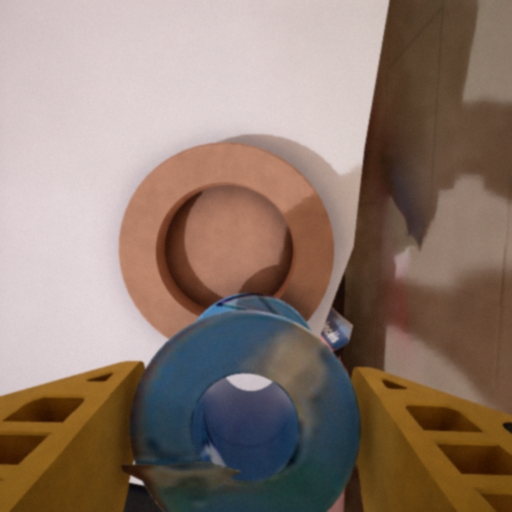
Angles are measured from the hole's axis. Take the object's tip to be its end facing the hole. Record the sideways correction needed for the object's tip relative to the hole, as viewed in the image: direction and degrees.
Left, 2°
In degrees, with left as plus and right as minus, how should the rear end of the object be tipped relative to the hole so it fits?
-2°
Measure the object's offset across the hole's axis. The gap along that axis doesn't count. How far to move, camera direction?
38.4 mm toward the camera.
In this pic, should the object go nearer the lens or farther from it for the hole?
Nearer
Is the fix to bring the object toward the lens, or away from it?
Toward the lens, 38.4 mm.
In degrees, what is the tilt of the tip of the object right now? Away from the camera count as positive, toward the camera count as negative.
+9°
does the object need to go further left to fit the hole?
yes
